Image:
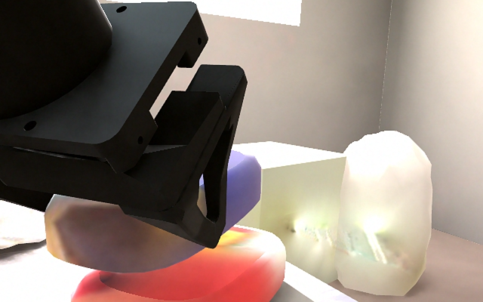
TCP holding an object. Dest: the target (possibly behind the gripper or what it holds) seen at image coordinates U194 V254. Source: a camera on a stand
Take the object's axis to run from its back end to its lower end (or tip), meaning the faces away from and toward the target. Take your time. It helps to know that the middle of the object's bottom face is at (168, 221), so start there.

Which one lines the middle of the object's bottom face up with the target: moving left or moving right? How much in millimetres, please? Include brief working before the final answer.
Lower end at (168, 221), target at (194, 254)
Gap along the axis ≈ 27.0 mm
Pushed straight on, it lands at (166, 271)
Its miss has a component of 26.7 px left
Scale that way ≈ 1.81 px/mm
Offset = 26.7 / 1.81 = 14.8 mm
=> Right, 14.8 mm
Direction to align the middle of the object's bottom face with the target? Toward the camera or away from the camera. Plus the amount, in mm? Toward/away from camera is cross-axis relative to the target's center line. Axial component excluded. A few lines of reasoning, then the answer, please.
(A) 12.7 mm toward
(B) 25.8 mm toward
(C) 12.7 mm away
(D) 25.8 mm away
Lower end at (168, 221), target at (194, 254)
Gap along the axis ≈ 27.0 mm
Pushed straight on, it lands at (166, 271)
Its miss has a component of 17.3 px toward the camera
Scale that way ≈ 0.67 px/mm
Offset = 17.3 / 0.67 = 25.8 mm
=> D
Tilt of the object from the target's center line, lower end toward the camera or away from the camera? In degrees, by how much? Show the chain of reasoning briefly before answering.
If it were straight, the object would be seen about 73° from end-on
It's seen about 69° from end-on
Its back end leans 73 - 69 = 4° toward the camera, so its lower end points away from the camera
=> Away, 4°
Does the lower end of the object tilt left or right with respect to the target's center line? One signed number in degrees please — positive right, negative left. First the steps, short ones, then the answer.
Lower end at (168, 221)
10 mm back along its center line: (168, 203)
If it were straight, that would be at (169, 203)
The difference has a component of 1.2 px left
At about 1.95 px/mm, that's 1.2 / 1.95 = 0.6 mm
Its back end leans asin(0.6 / 10) = 3° that way, so its lower end points right
=> 3
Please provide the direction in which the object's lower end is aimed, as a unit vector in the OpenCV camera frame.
[-0.01, 0.97, 0.23]
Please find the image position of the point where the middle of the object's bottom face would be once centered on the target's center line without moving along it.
(196, 209)
